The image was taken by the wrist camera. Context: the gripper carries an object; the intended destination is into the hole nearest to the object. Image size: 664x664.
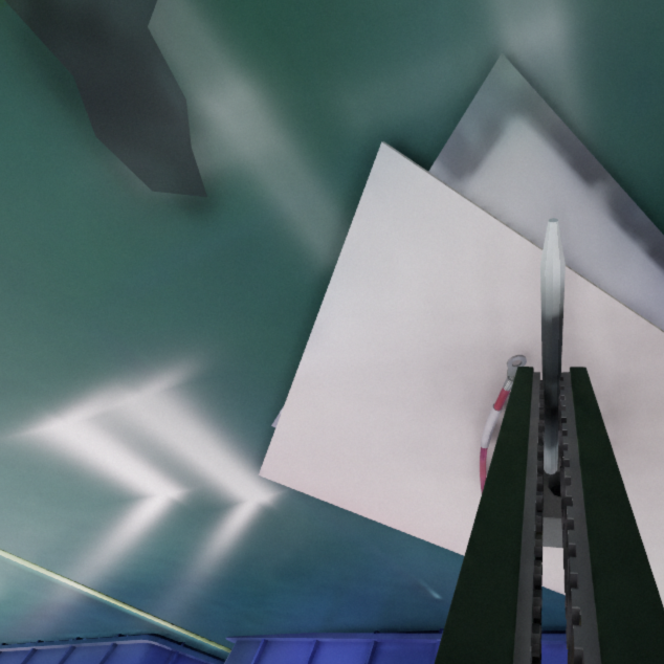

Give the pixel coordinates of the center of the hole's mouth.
[562, 484]
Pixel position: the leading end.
[550, 468]
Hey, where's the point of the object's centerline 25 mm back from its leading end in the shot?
[550, 434]
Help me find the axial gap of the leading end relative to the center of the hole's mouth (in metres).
0.0090
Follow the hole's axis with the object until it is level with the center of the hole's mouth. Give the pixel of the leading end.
[549, 482]
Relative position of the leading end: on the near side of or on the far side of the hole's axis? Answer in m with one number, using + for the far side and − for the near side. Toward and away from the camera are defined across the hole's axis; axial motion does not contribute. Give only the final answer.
0.0002
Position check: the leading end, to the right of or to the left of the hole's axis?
left
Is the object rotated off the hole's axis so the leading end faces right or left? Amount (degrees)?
1° right
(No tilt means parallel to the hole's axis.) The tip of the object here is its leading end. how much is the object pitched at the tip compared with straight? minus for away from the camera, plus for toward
-7°
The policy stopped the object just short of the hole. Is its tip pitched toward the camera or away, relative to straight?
Its tip is pitched away from the camera.
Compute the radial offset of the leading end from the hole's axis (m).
0.0050
